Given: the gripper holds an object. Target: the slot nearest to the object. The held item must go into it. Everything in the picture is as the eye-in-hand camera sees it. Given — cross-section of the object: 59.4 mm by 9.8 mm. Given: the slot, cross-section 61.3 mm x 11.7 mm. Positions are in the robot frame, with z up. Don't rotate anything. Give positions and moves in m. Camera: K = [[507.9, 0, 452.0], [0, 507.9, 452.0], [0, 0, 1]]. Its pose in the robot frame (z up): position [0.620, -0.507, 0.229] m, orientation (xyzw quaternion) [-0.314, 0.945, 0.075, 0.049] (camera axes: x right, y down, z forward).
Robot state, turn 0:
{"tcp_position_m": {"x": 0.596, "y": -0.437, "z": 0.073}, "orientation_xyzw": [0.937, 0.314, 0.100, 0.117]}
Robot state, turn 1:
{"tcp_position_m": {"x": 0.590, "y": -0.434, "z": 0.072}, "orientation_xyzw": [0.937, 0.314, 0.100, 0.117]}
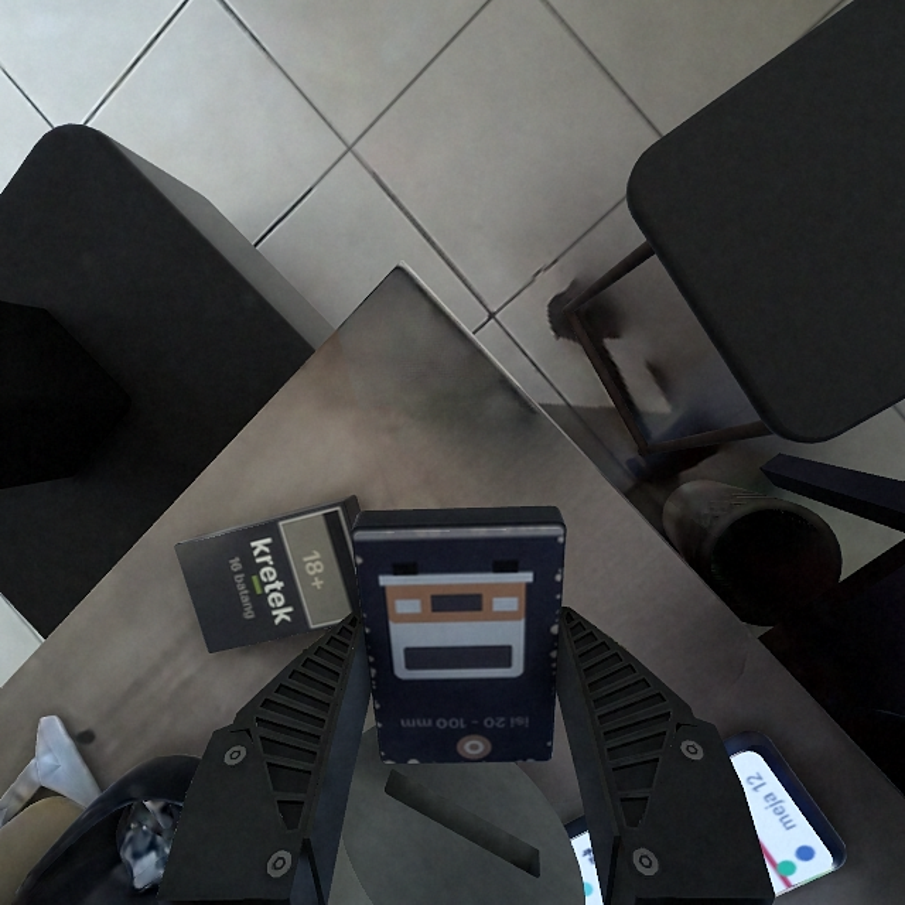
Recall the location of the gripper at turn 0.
{"x": 0.596, "y": -0.437, "z": 0.073}
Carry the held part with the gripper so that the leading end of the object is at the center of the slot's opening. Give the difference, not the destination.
{"x": -0.016, "y": 0.023, "z": -0.001}
